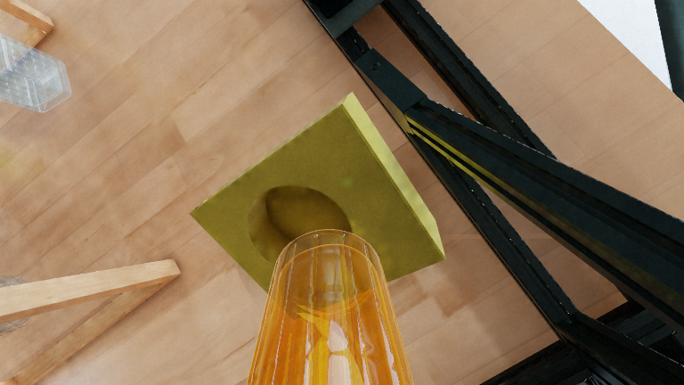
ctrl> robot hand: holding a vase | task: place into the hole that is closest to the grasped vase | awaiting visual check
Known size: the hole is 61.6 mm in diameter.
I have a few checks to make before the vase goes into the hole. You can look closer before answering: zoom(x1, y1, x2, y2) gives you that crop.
zoom(210, 115, 480, 385)
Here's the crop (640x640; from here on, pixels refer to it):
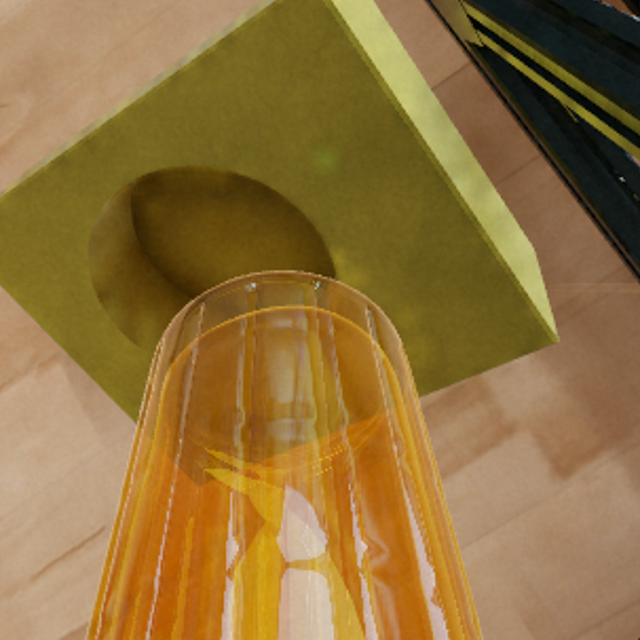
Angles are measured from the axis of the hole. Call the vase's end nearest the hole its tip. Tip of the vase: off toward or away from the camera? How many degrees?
Away, 4°
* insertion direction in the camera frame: [0.14, -0.45, 0.88]
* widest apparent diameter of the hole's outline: 257 px
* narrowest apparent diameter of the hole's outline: 204 px
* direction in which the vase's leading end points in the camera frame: [-0.06, -0.44, 0.90]
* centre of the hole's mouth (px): (210, 282)
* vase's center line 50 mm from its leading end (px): (284, 564)
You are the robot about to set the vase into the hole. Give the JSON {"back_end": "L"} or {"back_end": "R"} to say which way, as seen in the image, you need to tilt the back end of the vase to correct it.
{"back_end": "L"}
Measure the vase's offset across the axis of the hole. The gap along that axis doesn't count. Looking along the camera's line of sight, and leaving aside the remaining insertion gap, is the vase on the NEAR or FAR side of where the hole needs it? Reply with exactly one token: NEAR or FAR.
FAR
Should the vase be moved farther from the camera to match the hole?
No
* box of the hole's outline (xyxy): [87, 166, 337, 380]
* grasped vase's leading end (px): (280, 368)
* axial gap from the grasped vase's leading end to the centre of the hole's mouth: 6 mm
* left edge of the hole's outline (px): (89, 238)
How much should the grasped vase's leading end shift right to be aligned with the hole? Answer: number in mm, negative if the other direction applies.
-23
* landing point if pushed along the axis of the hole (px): (285, 351)
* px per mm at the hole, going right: 4.2
